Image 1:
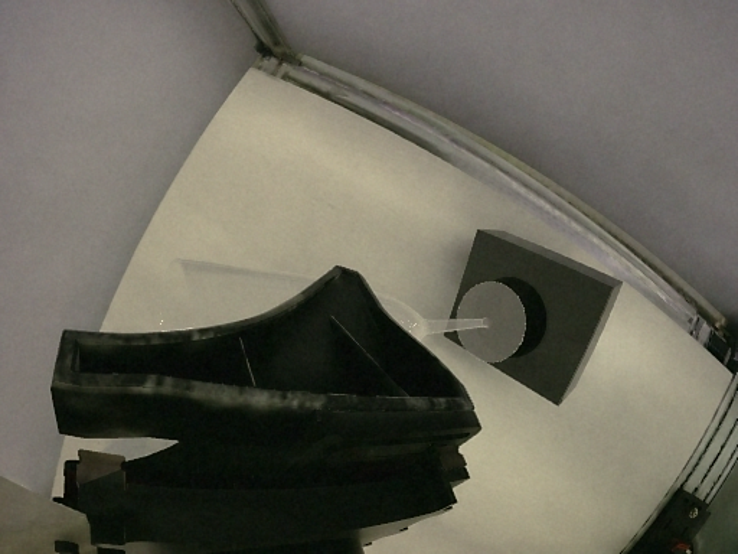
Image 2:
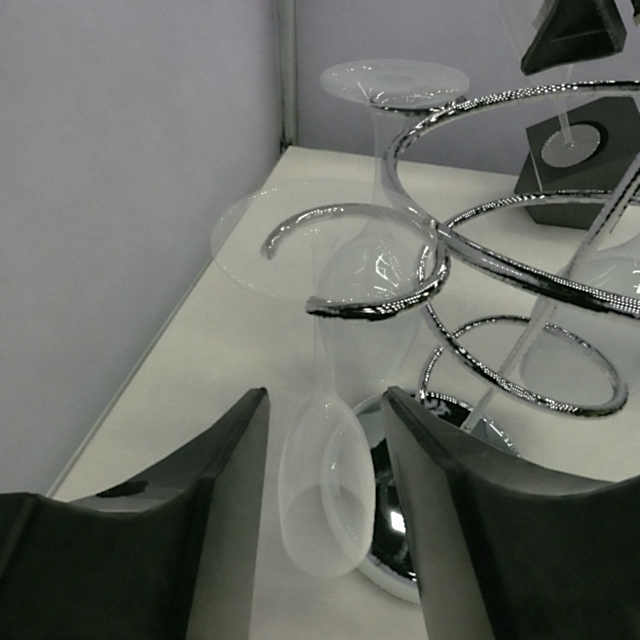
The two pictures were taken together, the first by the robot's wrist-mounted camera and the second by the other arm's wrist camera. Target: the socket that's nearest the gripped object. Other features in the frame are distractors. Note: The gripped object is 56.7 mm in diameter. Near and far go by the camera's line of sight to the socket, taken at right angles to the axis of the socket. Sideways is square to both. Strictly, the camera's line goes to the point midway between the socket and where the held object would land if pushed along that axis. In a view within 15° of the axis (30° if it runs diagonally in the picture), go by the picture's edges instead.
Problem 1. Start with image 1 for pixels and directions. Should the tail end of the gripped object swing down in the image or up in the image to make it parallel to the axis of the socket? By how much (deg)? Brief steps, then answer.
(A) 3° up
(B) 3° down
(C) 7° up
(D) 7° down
Leading end at (490, 322)
50 mm back along its center line: (448, 325)
If it were straight, that would be at (450, 336)
The difference has a component of 10.7 px up in the image
At about 1.66 px/mm, that's 10.7 / 1.66 = 6.4 mm
Its tail end leans asin(6.4 / 50) = 7° that way, so its leading end points down in the image
=> D

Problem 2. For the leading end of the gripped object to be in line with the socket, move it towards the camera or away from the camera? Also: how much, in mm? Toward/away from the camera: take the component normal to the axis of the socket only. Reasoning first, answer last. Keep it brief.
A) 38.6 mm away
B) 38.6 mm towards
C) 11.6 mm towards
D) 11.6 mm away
Image 1: leading end at (490, 322), socket at (508, 317)
Image 2: leading end at (569, 146), socket at (578, 142)
Let g be the gap along the axis, d the offset away from image 1's camera, and s the offset downward in image 1
s ≈ -1.8 mm
In image 1 it looks 13.7 mm out along the axis: 0.46 g + 0.89 d + 0.01 s = 13.7
In image 2 it looks -2.2 mm out along the axis: 0.61 g - 0.65 d - 0.45 s = -2.2
Solving: g = 7.4 mm, d = 11.6 mm
=> C

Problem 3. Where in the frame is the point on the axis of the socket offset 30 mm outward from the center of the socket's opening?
(489, 325)

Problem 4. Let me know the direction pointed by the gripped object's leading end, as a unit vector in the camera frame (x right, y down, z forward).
[0.74, 0.05, 0.67]

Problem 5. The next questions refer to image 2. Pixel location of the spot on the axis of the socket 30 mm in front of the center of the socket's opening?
(577, 124)

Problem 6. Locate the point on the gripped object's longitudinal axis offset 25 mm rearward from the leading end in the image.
(566, 130)

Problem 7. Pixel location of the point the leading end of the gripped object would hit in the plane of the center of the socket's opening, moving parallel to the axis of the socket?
(570, 150)

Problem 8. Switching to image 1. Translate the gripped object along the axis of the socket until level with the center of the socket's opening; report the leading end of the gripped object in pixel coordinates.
(494, 320)

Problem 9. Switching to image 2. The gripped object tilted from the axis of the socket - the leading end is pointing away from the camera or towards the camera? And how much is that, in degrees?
5° towards

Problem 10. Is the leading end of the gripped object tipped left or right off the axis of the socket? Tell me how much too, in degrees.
5° right

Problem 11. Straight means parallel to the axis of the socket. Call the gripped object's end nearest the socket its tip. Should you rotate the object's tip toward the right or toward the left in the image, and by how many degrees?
Toward the left, 5°
